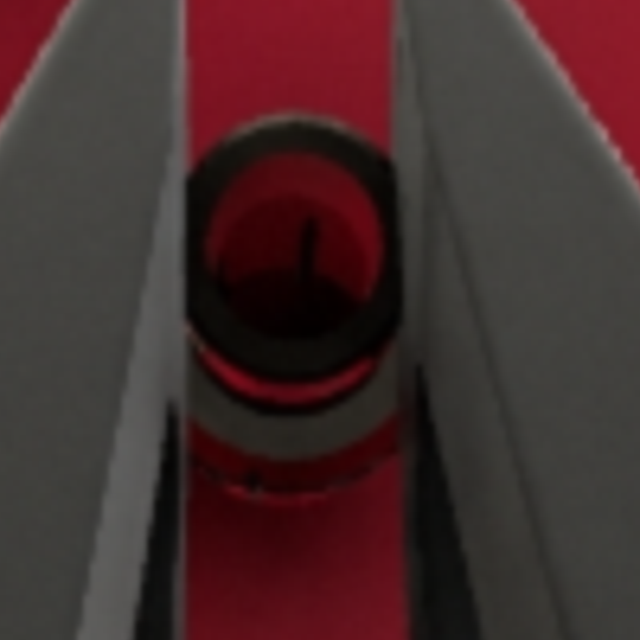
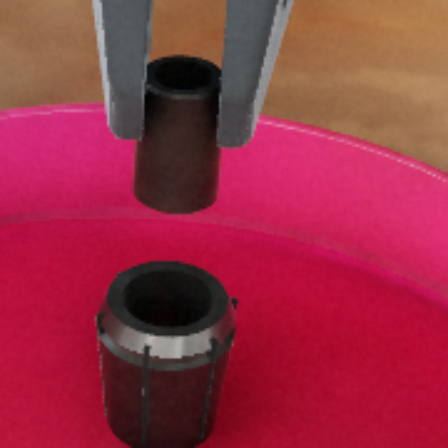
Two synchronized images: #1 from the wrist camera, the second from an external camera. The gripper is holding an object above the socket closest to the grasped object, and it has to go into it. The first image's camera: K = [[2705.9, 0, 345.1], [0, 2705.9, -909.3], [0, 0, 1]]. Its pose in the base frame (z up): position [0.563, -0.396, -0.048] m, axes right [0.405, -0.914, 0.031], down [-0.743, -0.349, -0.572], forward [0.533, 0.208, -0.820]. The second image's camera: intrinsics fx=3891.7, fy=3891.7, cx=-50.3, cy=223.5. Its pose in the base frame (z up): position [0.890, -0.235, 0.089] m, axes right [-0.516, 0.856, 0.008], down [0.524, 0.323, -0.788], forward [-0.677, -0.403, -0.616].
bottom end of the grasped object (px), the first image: x=291, y=277
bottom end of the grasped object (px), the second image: x=175, y=194
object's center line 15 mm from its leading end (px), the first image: x=294, y=245
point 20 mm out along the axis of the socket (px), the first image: x=297, y=199
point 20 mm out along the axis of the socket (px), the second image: x=175, y=155
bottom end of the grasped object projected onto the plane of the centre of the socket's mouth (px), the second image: x=170, y=289
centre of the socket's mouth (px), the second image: x=167, y=298

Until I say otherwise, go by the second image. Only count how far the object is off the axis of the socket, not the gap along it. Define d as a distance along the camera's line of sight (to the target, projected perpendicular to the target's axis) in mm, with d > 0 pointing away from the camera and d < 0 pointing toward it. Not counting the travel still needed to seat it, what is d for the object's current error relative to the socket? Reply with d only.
1.7
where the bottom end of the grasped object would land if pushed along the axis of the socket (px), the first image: x=287, y=338

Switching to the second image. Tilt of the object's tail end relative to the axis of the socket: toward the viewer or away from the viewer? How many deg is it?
away, 6.9°

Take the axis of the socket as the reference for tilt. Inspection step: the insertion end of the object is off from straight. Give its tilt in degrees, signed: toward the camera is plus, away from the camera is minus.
6.9°
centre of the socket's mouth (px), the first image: x=290, y=299
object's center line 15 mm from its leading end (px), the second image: x=183, y=75
